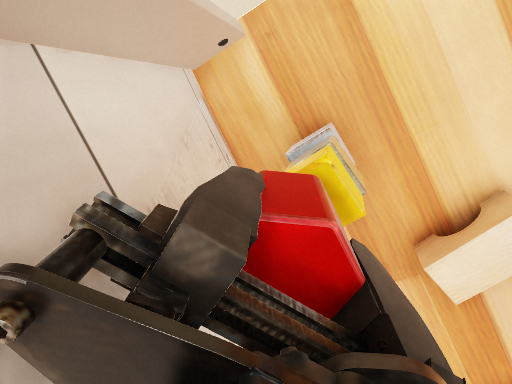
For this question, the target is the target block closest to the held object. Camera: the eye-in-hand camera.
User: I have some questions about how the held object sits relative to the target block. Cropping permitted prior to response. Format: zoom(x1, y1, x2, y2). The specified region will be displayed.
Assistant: zoom(220, 90, 450, 320)
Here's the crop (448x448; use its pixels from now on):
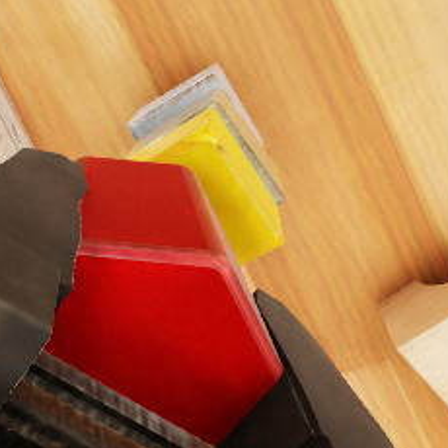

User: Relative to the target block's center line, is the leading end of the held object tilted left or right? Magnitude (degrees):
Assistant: 11° left

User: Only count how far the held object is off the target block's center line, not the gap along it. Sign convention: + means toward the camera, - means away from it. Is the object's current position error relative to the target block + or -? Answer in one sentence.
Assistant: The error is -.

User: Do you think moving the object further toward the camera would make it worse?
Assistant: No

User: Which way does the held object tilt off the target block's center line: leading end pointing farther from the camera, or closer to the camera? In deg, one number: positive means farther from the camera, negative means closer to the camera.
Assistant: 0
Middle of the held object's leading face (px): (124, 250)
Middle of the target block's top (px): (183, 222)
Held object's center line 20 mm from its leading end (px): (126, 299)
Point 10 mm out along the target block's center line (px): (179, 238)
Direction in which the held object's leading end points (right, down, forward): [0.06, -0.34, 0.94]
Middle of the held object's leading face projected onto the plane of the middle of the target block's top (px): (131, 235)
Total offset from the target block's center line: 11 mm
